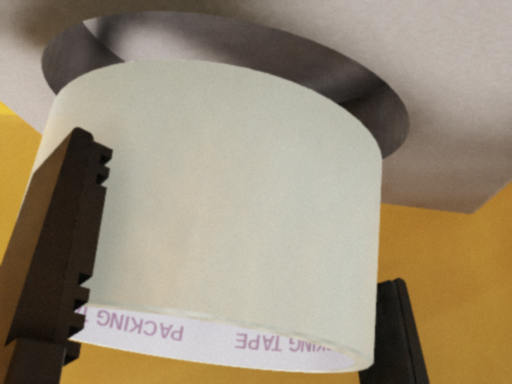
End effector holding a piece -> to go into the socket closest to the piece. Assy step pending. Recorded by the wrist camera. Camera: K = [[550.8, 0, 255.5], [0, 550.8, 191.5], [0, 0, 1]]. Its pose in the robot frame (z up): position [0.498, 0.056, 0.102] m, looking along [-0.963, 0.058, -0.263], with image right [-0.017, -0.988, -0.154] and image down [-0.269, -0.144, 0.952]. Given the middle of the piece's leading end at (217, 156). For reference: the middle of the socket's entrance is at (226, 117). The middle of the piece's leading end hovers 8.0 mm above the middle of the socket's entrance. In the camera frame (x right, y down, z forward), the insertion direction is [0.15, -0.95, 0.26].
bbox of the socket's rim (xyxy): [42, 11, 409, 175]
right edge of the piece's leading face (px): (372, 184)
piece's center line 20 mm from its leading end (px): (205, 228)
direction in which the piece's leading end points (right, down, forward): [0.13, -0.92, 0.38]
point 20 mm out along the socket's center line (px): (212, 193)
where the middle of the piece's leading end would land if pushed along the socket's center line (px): (222, 128)
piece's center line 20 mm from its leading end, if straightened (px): (203, 231)

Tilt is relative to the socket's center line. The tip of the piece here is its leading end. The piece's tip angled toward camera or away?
away

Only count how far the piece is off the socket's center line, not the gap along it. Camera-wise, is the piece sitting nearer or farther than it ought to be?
farther

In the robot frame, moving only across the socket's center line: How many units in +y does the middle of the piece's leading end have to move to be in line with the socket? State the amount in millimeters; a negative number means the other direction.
-1.5

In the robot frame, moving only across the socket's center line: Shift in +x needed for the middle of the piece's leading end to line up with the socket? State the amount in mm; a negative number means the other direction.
8.0

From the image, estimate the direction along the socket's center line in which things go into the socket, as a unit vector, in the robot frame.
[0.00, 0.00, -1.00]

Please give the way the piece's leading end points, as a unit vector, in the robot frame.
[-0.12, 0.03, -0.99]

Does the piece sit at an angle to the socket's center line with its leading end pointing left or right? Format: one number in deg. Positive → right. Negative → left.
-1
